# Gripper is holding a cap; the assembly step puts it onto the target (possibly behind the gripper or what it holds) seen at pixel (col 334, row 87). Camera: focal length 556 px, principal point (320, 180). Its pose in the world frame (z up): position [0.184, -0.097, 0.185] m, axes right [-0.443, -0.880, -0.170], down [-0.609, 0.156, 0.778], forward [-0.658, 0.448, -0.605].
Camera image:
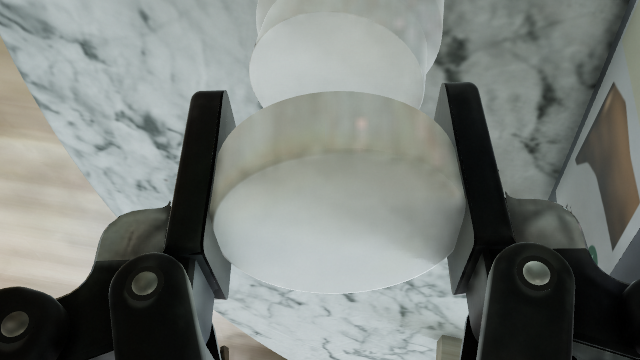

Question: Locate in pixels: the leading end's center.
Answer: (335, 179)
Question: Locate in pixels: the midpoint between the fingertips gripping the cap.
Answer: (333, 108)
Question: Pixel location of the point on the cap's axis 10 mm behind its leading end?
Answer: (337, 222)
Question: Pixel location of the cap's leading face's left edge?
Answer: (215, 171)
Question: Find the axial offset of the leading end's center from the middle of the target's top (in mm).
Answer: 28 mm
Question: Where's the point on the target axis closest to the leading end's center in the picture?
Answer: (313, 182)
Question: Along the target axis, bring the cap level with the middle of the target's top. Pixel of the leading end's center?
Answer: (354, 83)
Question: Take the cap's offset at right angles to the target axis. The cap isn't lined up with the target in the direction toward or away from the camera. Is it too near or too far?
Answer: Too near
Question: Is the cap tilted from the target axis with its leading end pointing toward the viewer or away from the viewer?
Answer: Away
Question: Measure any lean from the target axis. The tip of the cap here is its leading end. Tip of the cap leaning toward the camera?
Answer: No
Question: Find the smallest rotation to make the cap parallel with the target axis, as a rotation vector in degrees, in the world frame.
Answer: [-10, 4, 0]
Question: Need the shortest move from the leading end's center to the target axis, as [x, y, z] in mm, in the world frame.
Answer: [0.4, 4.8, 0.0]
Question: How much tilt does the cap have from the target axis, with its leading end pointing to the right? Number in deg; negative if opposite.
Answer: -10
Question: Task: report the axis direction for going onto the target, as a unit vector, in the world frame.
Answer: [0.00, 0.00, -1.00]
